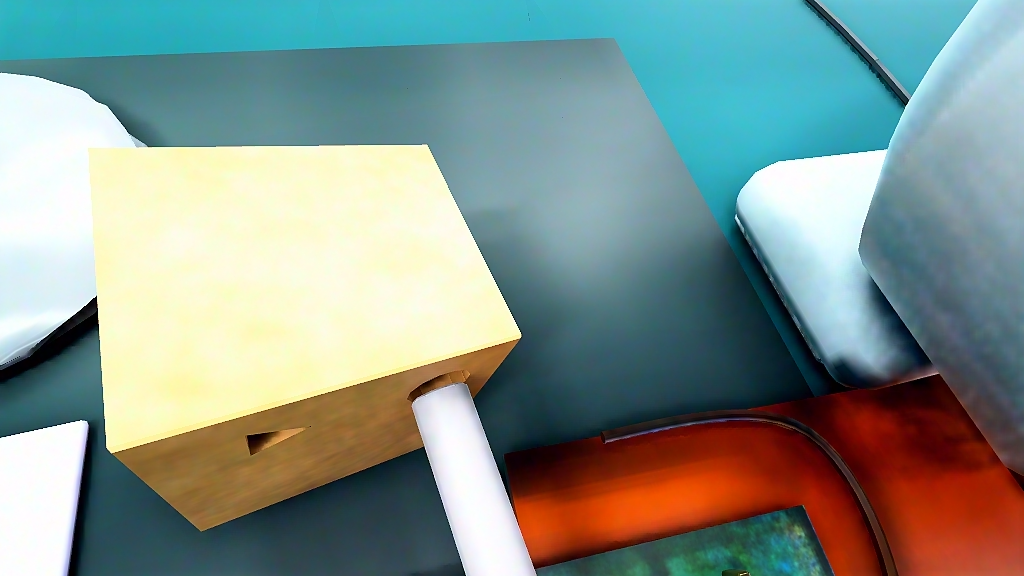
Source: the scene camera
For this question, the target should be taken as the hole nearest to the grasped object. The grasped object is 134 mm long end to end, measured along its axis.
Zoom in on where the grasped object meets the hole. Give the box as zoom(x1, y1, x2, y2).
zoom(360, 286, 650, 576)
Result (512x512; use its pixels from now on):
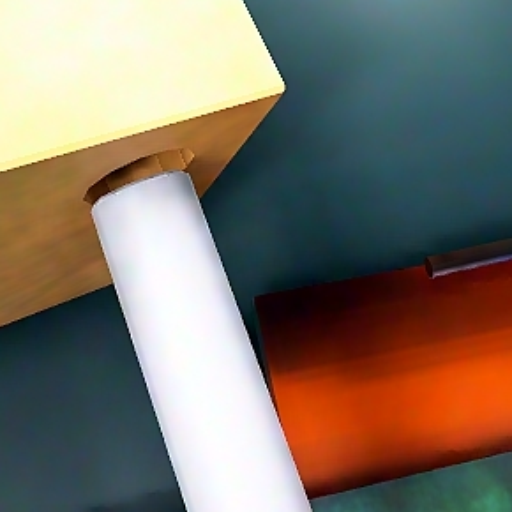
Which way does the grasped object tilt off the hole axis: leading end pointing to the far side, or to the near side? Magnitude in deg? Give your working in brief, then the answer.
If it were straight, the grasped object would be seen about 74° from end-on
It's seen about 82° from end-on
Its back end leans 82 - 74 = 8° to the far side, so its leading end points to the near side
Final answer: Near side, 8°
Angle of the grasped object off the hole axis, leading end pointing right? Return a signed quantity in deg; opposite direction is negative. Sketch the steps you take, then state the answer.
Leading end at [138, 186]
20 mm back along its center line: [211, 397]
If it were straight, that would be at [220, 394]
The difference has a component of 9.5 px left
At about 11.64 px/mm, that's 9.5 / 11.64 = 0.8 mm
Its back end leans asin(0.8 / 20) = 2° that way, so its leading end points right
Final answer: 2
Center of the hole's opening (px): [140, 177]
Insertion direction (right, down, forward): [-0.42, -0.82, 0.40]
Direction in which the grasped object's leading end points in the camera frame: [-0.37, -0.88, 0.29]
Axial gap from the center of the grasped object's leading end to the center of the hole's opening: 1.0 mm
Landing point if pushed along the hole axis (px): [135, 177]
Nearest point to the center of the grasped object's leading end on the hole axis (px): [143, 186]
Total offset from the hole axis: 0.6 mm
